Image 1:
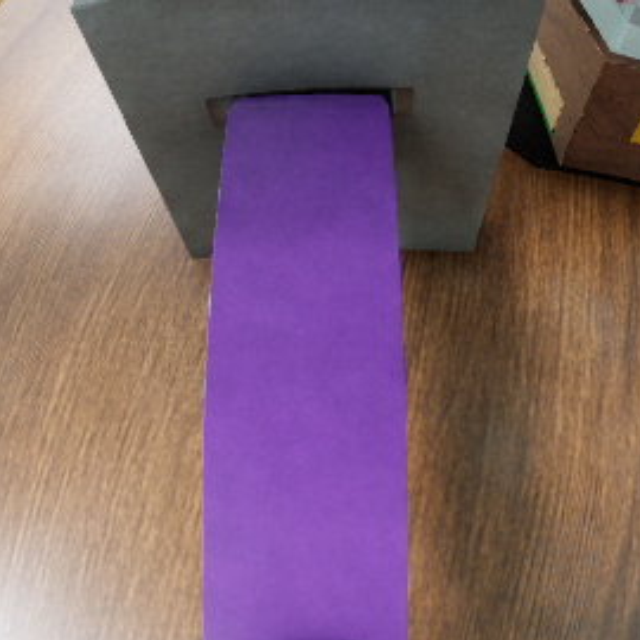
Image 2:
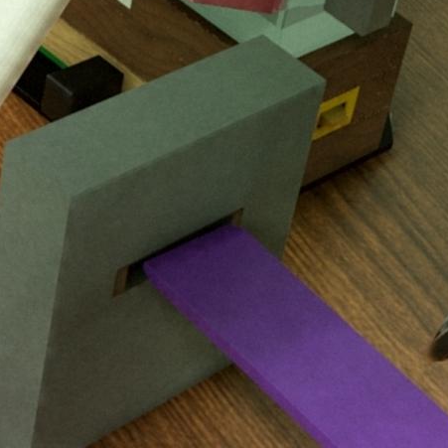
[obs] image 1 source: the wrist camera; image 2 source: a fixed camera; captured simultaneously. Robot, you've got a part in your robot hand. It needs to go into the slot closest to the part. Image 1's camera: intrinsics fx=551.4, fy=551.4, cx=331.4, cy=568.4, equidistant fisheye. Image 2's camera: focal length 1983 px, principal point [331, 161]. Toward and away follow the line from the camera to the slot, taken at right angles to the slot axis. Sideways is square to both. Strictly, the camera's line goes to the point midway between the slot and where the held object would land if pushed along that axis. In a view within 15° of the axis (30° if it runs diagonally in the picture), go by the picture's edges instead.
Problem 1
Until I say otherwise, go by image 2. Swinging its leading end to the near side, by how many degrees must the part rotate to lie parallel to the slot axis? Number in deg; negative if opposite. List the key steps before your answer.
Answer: If it were straight, the part would be seen about 61° from end-on
It's seen about 65° from end-on
Its tail end leans 65 - 61 = 4° to the far side, so its leading end points to the near side
So: -4
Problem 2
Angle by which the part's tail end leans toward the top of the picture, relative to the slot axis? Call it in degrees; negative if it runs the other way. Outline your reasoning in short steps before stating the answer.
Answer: Leading end at [186, 244]
50 mm back along its center line: [318, 366]
If it were straight, that would be at [322, 354]
The difference has a component of 12.0 px toward the bottom of the picture
At about 3.99 px/mm, that's 12.0 / 3.99 = 3.0 mm
Its tail end leans asin(3.0 / 50) = 3° that way, so its leading end points toward the top of the picture
So: -3
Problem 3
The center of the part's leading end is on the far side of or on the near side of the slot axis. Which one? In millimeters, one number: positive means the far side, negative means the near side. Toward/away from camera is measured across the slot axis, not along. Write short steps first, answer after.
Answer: Image 2: leading end at [186, 244], slot at [179, 251]
Image 1: leading end at [309, 96], slot at [309, 104]
Let g be the gap along the axis, d the offset away from image 2's camera, and s the offset downward in image 2
s ≈ -2.6 mm
In image 2 it looks 0.2 mm out along the axis: 0.88 g + 0.48 d = 0.2
In image 1 it looks -0.2 mm across the axis (right is positive): 0.75 d - 0.66 s = -0.2
Solving: g = 1.6 mm, d = -2.6 mm
So: -2.6
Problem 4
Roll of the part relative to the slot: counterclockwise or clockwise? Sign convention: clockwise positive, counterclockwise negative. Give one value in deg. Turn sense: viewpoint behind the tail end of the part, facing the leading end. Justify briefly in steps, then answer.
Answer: Across its leading end, its midline runs from [141, 264] to [229, 224]
Matched to the slot, that would run from [141, 267] to [230, 222]
So it's rolled about 3° clockwise
So: 3
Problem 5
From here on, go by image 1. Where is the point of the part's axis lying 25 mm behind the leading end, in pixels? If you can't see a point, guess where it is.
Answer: [307, 175]
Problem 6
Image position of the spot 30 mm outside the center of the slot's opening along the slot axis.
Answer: [307, 191]
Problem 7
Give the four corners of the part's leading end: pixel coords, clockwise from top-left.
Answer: [234, 96], [384, 93], [383, 101], [235, 104]
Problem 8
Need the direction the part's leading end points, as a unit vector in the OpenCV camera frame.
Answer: [0.00, -1.00, -0.02]
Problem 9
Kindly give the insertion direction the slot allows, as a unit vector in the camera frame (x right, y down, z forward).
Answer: [0.00, -1.00, 0.07]
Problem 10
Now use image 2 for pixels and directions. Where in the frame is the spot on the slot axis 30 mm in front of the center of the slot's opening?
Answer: [258, 316]
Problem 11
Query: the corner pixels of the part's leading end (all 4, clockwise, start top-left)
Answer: [142, 261], [230, 221], [228, 227], [140, 268]
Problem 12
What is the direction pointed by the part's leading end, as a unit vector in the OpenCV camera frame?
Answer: [-0.69, -0.60, 0.40]
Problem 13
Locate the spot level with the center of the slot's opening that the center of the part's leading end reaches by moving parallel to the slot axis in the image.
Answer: [182, 240]
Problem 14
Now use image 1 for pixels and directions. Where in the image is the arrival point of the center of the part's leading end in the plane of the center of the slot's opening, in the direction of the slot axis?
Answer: [309, 92]
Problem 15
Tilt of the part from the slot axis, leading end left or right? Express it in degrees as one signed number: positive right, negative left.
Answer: 0
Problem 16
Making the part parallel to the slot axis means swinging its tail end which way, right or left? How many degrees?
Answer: 0 degrees
